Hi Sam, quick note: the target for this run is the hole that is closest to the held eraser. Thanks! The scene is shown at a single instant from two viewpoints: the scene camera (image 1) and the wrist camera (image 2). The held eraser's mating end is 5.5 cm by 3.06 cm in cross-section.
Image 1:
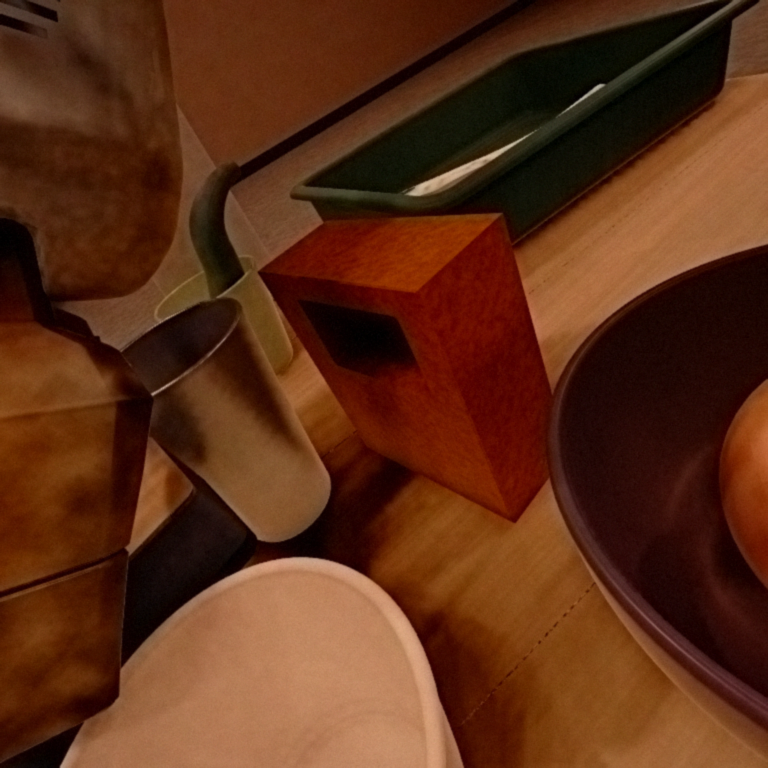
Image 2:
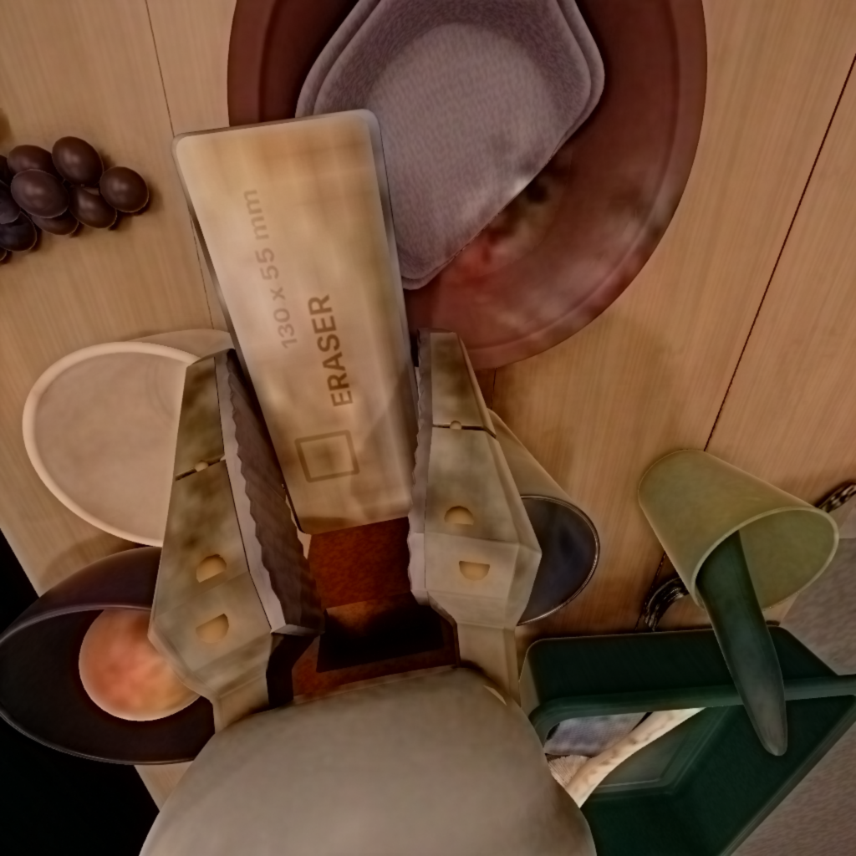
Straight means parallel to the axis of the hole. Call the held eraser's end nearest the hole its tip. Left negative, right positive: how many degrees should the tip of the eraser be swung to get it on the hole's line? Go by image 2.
2°
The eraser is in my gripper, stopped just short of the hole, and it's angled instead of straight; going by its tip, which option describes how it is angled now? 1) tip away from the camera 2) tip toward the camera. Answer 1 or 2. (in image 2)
2
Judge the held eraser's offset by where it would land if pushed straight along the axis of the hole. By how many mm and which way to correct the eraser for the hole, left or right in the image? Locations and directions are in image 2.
11.4 mm left
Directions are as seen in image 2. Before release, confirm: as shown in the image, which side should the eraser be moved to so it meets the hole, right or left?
Left
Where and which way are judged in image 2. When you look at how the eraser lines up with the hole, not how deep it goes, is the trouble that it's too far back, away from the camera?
Yes
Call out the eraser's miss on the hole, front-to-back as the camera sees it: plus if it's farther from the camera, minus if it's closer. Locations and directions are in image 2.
+2.3 mm
